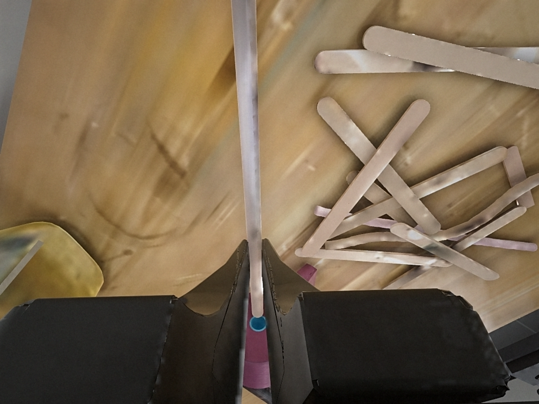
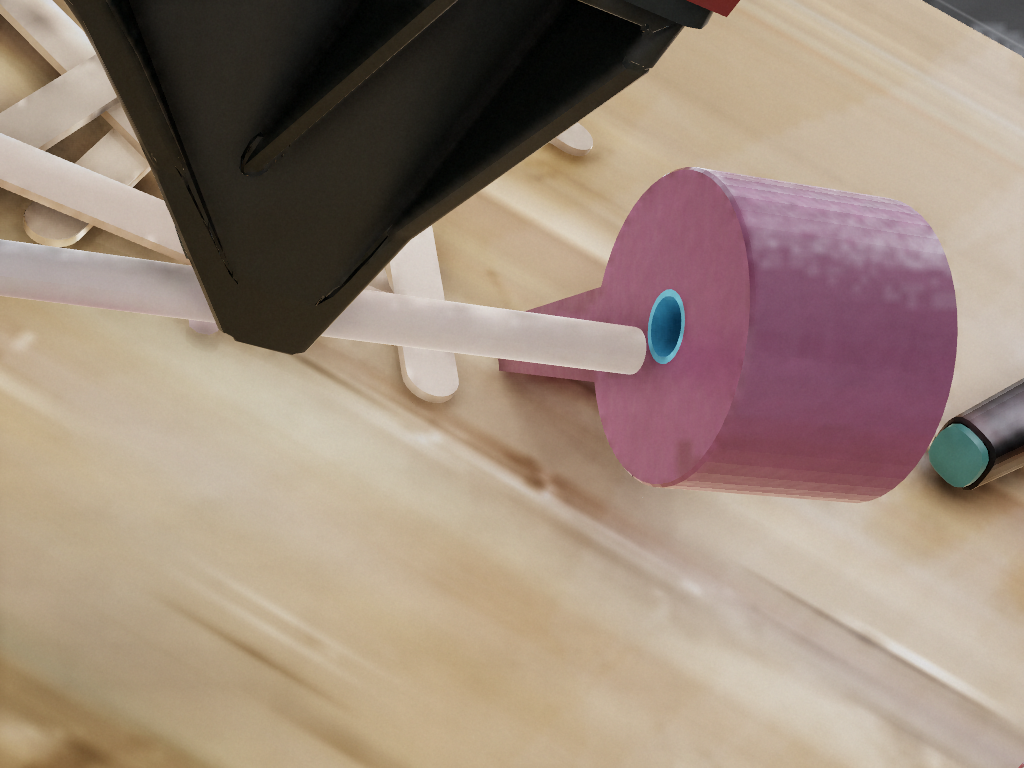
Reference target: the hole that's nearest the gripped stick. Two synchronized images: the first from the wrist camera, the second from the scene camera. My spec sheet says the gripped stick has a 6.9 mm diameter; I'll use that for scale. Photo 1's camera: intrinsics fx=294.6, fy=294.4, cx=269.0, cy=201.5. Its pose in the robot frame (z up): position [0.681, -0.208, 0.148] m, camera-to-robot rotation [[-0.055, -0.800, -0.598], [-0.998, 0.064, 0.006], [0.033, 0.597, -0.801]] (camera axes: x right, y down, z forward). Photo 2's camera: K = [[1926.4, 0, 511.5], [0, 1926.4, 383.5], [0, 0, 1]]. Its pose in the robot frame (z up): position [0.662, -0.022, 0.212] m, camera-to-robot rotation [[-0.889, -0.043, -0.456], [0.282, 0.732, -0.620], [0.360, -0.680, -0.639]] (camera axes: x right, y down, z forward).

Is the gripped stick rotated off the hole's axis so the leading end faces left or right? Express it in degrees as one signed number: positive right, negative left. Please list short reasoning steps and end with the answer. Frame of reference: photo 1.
Leading end at (257, 312)
50 mm back along its center line: (255, 259)
If it were straight, that would be at (256, 257)
The difference has a component of 1.4 px left
At about 1.94 px/mm, that's 1.4 / 1.94 = 0.7 mm
Its tail end leans asin(0.7 / 50) = 1° that way, so its leading end points right
So: 1
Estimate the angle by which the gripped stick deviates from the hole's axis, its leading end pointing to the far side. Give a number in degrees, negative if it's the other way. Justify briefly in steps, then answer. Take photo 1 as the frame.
If it were straight, the gripped stick would be seen about 33° from end-on
It's seen about 31° from end-on
Its tail end leans 33 - 31 = 2° to the near side, so its leading end points to the far side
So: 2
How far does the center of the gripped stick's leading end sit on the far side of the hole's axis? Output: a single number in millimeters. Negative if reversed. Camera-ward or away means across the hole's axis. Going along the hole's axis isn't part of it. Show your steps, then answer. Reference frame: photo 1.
Photo 1: leading end at (257, 312), hole at (258, 322)
Photo 2: leading end at (635, 351), hole at (665, 326)
Let g be the gap along the axis, d the offset away from photo 1's camera, and s the offset to the right in photo 1
s ≈ -0.4 mm
In photo 1 it looks 5.8 mm out along the axis: 0.52 g + 0.86 d = 5.8
In photo 2 it looks 4.0 mm out along the axis: 0.88 g + 0.32 d + 0.36 s = 4.0
Solving: g = 2.9 mm, d = 5.0 mm
So: 5.0
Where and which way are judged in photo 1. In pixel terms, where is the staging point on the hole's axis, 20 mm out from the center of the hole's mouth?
(258, 303)
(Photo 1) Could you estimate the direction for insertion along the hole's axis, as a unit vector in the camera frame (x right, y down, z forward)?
[-0.01, 0.80, 0.60]
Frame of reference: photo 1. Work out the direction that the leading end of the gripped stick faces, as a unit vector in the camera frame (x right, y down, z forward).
[0.00, 0.78, 0.62]
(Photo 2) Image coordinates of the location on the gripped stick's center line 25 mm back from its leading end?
(481, 330)
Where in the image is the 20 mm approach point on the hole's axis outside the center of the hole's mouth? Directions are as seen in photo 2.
(541, 311)
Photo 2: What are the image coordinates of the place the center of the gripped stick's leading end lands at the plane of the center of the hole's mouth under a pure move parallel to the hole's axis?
(652, 353)
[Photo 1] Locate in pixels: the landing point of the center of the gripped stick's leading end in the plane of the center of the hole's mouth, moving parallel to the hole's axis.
(257, 315)
